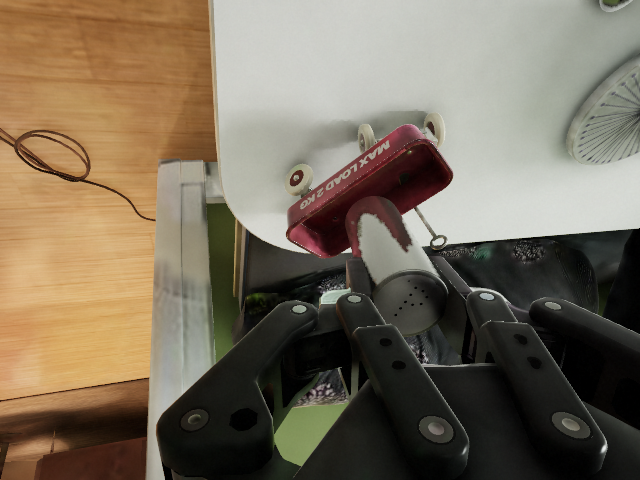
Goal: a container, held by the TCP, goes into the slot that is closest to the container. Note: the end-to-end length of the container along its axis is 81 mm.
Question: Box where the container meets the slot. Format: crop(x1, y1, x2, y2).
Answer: crop(210, 90, 540, 420)
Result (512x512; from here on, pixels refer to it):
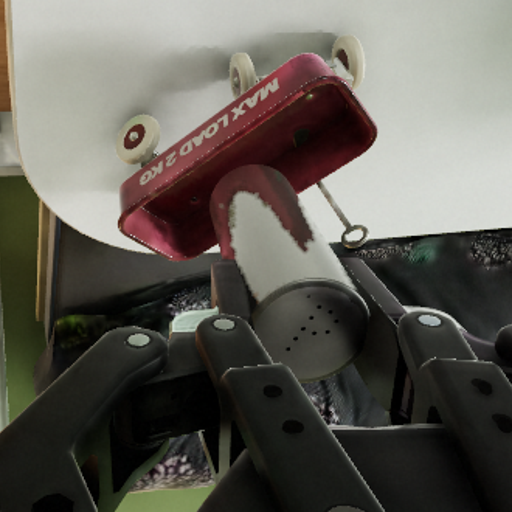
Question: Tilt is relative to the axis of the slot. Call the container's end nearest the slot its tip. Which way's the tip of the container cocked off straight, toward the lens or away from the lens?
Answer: Away
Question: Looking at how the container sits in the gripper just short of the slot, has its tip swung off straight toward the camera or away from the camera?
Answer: Its tip has swung 29° away from the camera.
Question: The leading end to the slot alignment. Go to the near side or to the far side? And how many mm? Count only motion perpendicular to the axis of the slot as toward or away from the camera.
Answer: 2.2 mm to the far side
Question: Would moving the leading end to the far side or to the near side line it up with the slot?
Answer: Far side
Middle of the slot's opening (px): (245, 183)
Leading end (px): (251, 203)
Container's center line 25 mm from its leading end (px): (264, 233)
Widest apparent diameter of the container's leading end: 85 px
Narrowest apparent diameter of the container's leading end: 76 px
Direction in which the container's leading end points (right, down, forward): [-0.05, -0.44, 0.90]
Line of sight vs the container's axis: 25°
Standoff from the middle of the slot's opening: 11.5 mm
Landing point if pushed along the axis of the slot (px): (242, 181)
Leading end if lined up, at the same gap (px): (254, 206)
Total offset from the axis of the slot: 2.3 mm
